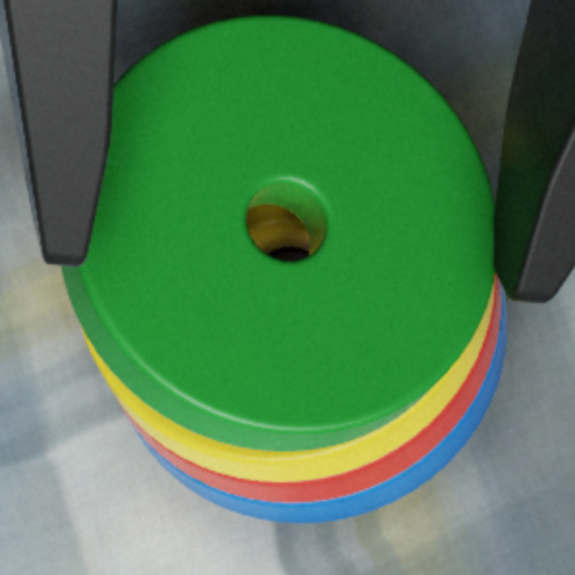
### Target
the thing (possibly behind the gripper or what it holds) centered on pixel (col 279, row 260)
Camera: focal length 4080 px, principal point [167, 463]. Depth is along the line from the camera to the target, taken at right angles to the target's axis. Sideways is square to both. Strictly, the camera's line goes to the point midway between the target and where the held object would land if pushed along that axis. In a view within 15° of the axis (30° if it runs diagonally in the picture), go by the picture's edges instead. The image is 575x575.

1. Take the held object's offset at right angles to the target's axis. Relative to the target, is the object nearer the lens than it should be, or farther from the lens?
Nearer
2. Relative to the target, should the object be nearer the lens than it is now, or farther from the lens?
Farther
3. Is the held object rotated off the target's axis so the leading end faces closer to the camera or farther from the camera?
Farther
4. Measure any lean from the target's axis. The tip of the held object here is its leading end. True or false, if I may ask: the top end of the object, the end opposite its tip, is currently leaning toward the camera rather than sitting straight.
True
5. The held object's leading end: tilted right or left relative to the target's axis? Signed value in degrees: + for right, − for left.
-19
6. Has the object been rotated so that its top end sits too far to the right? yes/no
yes
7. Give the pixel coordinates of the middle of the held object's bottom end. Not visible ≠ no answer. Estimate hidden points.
[269, 244]
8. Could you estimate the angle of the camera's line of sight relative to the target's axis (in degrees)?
21
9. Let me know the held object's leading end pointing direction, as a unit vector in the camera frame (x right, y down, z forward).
[-0.21, 0.26, 0.94]
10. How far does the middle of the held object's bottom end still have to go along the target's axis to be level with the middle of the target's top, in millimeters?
12.2 mm
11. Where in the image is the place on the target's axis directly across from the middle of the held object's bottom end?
[263, 220]
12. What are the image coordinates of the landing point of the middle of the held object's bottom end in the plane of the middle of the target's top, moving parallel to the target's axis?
[284, 283]
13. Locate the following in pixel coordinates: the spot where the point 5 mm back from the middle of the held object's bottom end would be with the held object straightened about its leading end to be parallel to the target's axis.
[262, 227]
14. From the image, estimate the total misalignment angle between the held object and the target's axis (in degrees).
21
